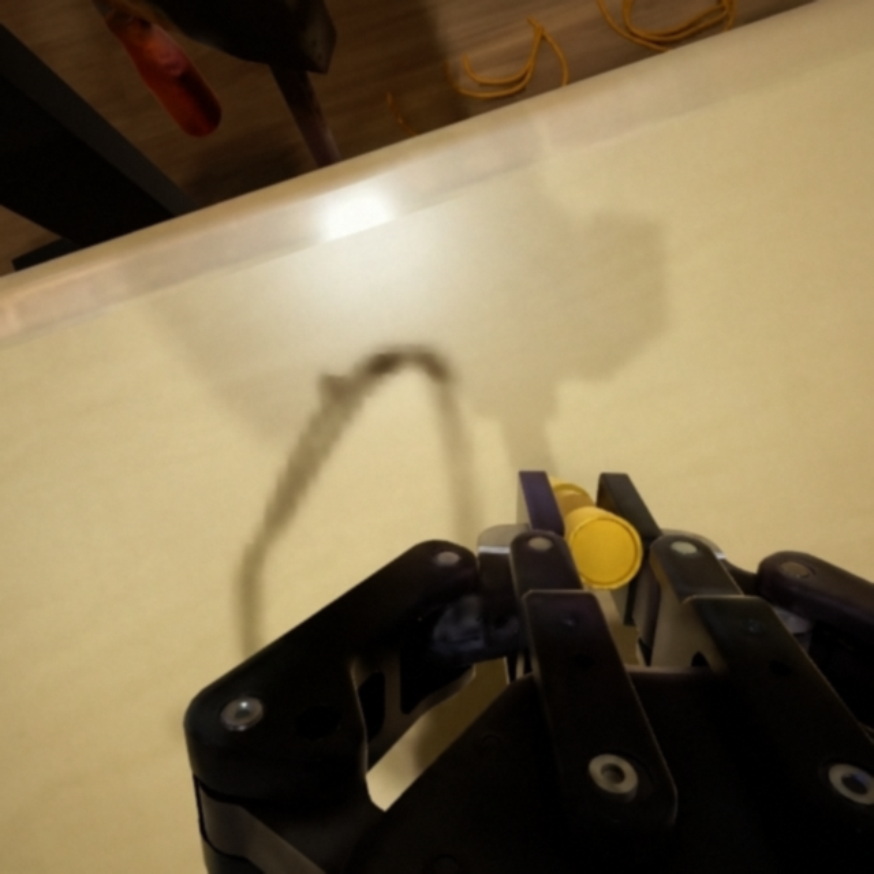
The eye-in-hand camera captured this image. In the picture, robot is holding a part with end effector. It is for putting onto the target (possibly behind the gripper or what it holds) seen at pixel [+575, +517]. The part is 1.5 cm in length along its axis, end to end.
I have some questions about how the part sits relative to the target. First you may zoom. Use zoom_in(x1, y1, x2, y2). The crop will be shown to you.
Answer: zoom_in(490, 460, 640, 610)
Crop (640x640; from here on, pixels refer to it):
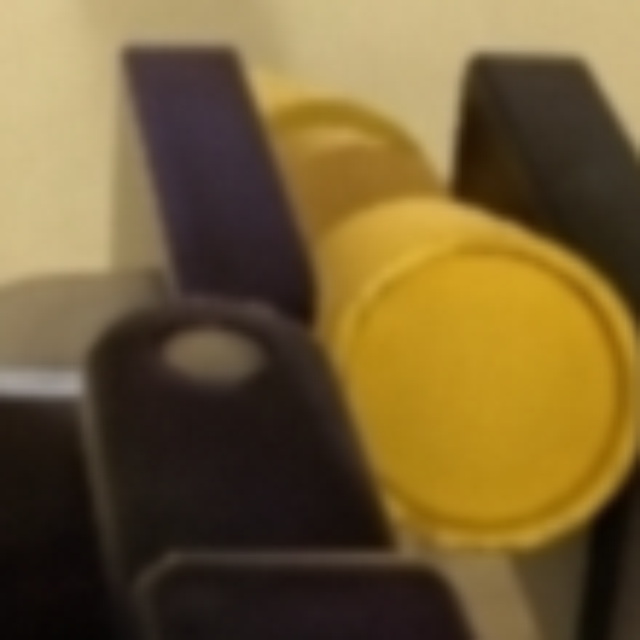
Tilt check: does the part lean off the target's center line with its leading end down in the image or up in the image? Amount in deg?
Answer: 0°
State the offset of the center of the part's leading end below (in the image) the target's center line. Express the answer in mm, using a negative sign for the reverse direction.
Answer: 4.1
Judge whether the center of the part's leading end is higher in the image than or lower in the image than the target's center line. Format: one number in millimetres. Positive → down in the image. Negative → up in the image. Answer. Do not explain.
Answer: 4.1
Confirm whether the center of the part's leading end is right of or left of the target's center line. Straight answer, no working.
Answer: right
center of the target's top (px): x=364, y=245
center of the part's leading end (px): x=421, y=343
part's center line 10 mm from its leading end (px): x=463, y=374
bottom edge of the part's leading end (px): x=421, y=489
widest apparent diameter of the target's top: 207 px
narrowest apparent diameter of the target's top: 202 px
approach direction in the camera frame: [0.03, 0.01, 1.00]
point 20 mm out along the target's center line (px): x=440, y=292
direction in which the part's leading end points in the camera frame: [0.04, 0.02, 1.00]
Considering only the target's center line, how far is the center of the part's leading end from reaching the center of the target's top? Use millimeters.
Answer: Can't tell exactly when looking along the axis: probably 7 to 23 mm. A look from the side would help.
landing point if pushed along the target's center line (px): x=386, y=318
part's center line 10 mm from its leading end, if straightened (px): x=463, y=374
